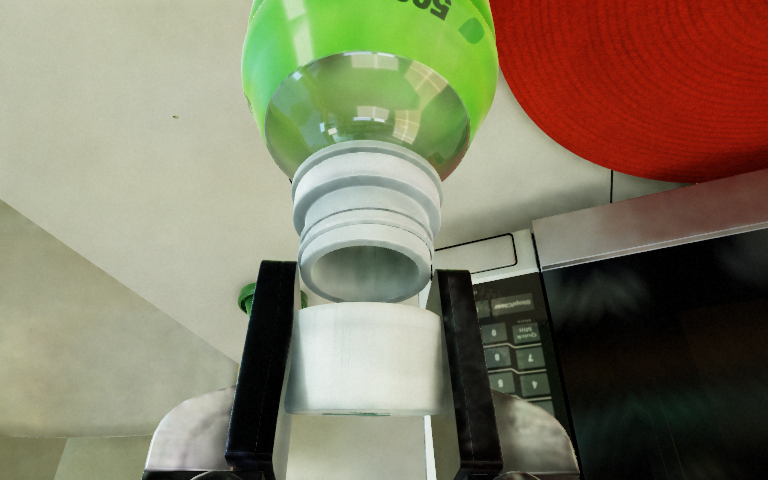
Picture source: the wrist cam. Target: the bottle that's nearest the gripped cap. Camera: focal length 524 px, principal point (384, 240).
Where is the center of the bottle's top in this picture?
(365, 277)
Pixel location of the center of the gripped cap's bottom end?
(365, 319)
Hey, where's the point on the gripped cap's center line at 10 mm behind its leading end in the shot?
(364, 372)
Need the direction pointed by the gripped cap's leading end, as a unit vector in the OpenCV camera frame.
[0.00, -0.93, 0.36]
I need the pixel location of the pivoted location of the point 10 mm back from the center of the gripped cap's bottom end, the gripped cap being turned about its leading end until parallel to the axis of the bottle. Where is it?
(364, 369)
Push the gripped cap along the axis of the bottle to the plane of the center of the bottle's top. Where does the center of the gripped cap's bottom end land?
(366, 286)
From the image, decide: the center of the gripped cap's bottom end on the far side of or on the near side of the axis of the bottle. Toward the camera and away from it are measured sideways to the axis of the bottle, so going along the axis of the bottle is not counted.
Far side
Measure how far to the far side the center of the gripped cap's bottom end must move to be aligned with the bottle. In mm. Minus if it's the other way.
-4
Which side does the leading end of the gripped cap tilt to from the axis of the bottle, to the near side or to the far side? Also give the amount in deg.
Near side, 14°
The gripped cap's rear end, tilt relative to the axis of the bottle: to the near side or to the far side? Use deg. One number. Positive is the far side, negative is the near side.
14
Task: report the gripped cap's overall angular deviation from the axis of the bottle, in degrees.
14°
